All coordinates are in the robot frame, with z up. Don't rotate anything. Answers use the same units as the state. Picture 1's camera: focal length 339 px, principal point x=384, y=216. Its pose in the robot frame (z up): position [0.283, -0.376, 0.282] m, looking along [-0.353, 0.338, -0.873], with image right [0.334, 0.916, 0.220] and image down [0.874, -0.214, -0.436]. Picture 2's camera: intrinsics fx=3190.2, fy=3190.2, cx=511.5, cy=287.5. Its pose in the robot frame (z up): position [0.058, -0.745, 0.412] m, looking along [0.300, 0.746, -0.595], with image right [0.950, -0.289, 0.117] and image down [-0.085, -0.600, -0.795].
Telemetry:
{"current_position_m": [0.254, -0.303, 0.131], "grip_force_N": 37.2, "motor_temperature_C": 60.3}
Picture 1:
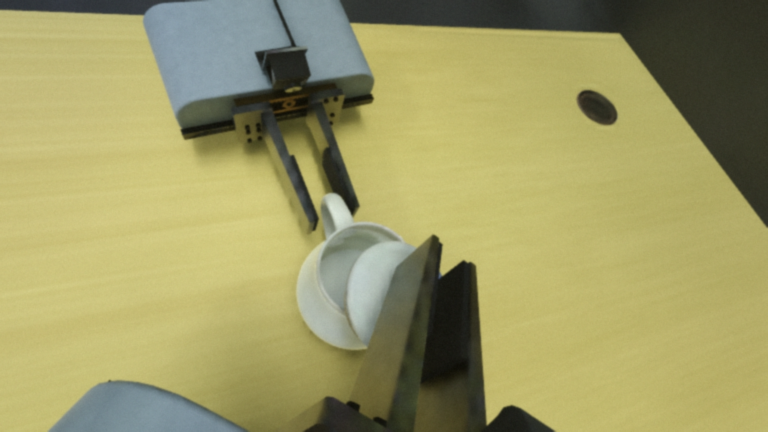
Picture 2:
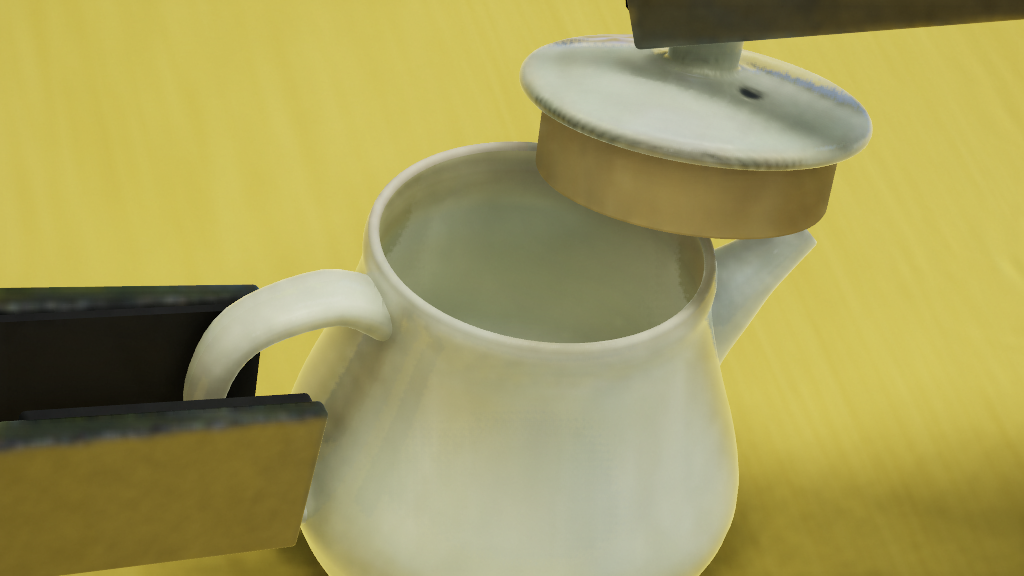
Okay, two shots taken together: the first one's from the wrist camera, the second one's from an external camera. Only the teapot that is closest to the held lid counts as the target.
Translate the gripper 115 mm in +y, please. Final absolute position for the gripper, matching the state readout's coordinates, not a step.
[0.254, -0.188, 0.131]
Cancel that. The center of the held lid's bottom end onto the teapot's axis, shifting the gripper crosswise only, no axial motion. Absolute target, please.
[0.229, -0.304, 0.131]
